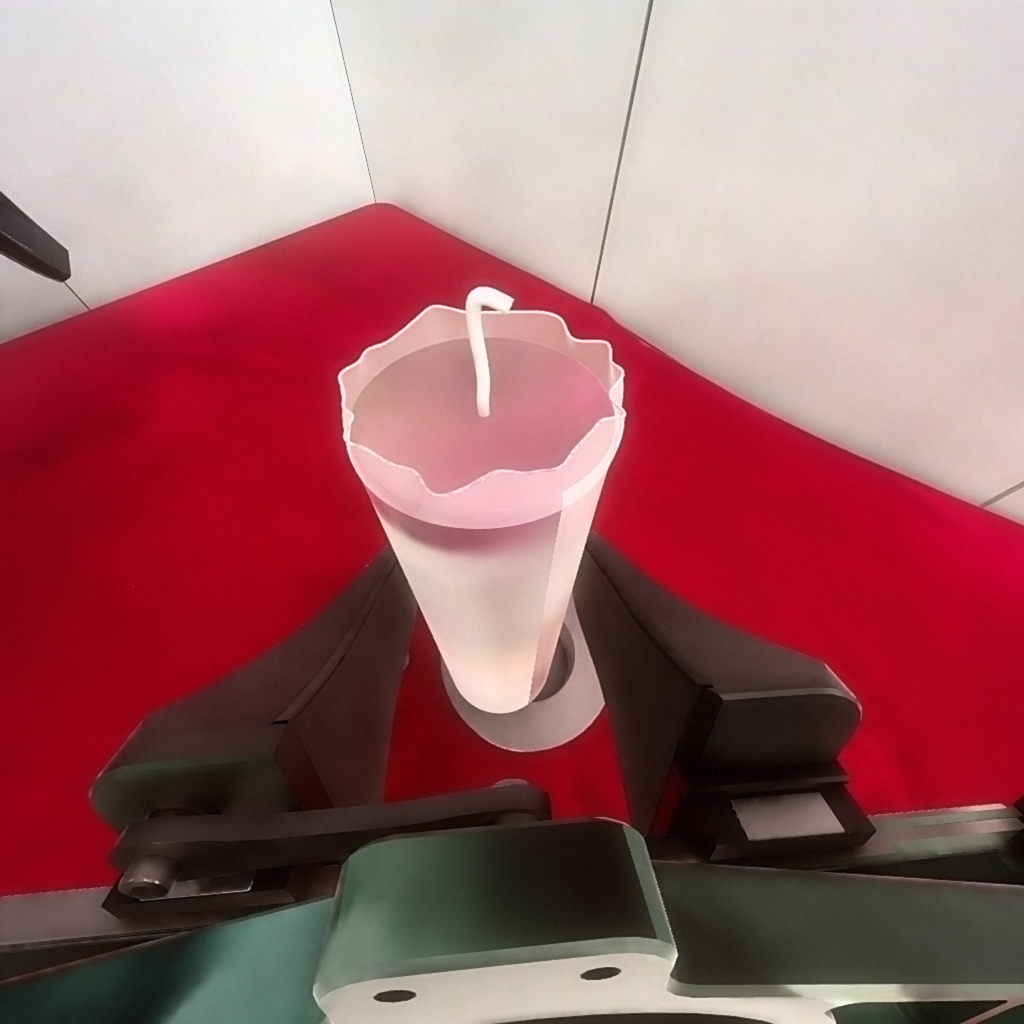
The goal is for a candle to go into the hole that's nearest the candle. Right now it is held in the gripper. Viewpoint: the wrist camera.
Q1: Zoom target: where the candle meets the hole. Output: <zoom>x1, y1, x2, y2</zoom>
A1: <zoom>360, 360, 750, 750</zoom>
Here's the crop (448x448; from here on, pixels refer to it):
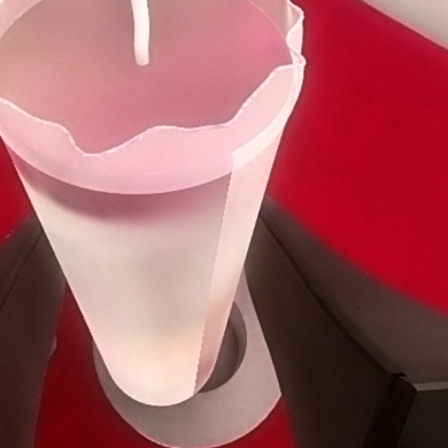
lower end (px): (160, 344)
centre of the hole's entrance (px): (192, 333)
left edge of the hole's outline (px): (137, 332)
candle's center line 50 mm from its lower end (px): (158, 302)
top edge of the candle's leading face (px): (161, 290)
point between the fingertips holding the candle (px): (153, 230)
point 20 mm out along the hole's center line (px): (195, 322)
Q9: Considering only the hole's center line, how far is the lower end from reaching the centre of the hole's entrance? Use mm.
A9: Unclear when looking along the axis: about 0 to 13 mm. A side view would settle it.
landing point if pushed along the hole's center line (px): (160, 348)
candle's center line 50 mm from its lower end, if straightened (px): (160, 314)
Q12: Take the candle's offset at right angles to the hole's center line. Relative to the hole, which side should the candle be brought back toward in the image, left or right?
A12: Right
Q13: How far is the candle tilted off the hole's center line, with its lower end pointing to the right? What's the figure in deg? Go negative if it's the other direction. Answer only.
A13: +1
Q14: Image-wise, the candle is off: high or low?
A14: Low
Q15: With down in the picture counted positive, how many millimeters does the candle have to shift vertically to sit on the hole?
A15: -6.6 mm
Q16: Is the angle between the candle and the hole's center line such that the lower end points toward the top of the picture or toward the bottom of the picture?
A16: down
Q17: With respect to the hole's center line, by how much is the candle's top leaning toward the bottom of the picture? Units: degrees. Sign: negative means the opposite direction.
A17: -5
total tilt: 5°
